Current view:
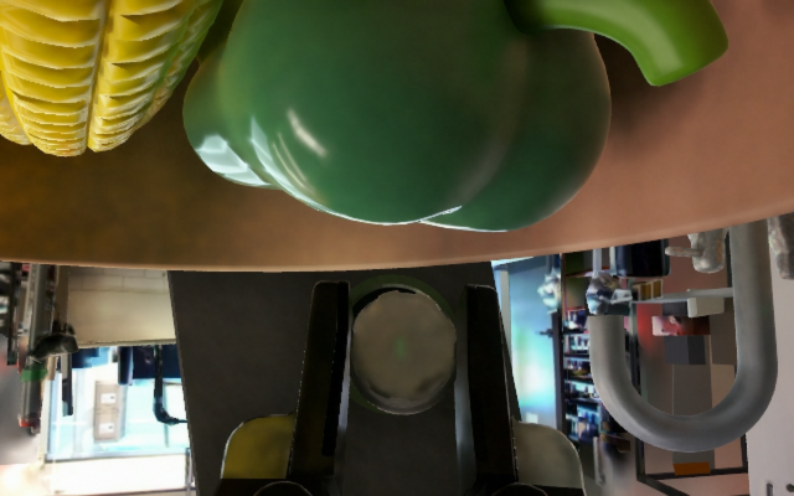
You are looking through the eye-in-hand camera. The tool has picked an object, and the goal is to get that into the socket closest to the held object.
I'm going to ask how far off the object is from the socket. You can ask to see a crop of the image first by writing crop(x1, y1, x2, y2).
crop(250, 236, 510, 496)
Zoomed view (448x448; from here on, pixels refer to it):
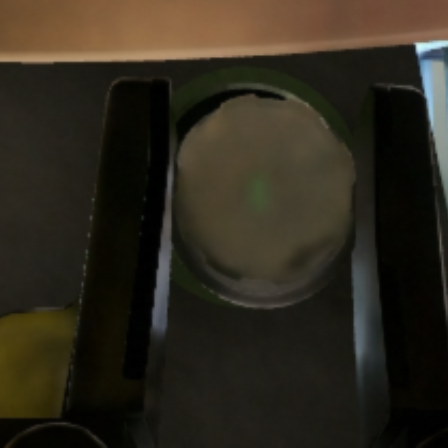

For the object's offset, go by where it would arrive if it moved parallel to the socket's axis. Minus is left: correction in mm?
-2 mm

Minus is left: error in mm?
2 mm

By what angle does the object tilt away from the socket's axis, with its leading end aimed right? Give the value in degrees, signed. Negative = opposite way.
1

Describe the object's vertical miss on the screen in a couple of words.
Too far down

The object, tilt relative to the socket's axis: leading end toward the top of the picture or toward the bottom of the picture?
Down

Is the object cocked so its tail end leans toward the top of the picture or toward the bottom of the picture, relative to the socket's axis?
Up
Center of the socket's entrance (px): (247,185)
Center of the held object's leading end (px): (263,204)
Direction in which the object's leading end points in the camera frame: [0.01, 0.22, 0.97]

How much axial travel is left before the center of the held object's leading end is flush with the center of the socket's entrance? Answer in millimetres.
Unclear from nearly end-on: probably 1 to 16 mm. A look from the side would help.
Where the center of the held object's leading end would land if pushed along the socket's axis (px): (262,200)
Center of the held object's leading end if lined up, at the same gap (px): (247,188)
